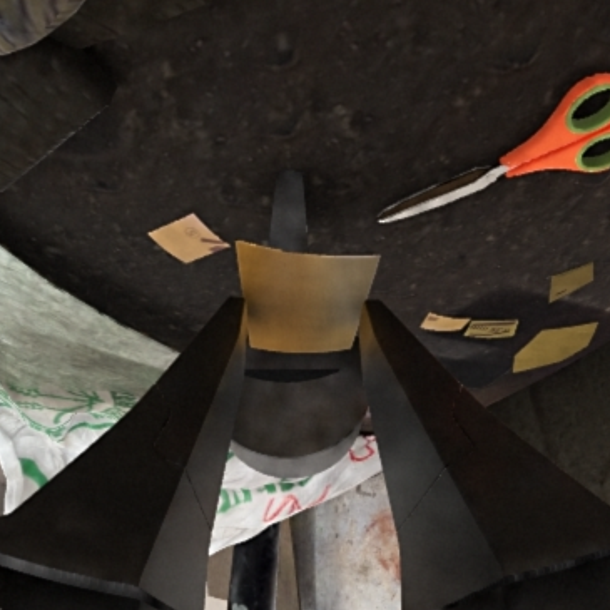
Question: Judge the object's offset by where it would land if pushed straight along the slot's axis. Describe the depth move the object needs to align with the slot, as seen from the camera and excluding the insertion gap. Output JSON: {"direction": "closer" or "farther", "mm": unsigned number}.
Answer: {"direction": "closer", "mm": 4}

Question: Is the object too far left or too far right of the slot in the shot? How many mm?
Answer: Right, 5 mm

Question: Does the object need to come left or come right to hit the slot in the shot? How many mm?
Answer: Left, 5 mm

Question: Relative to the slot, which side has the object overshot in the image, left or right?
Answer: Right
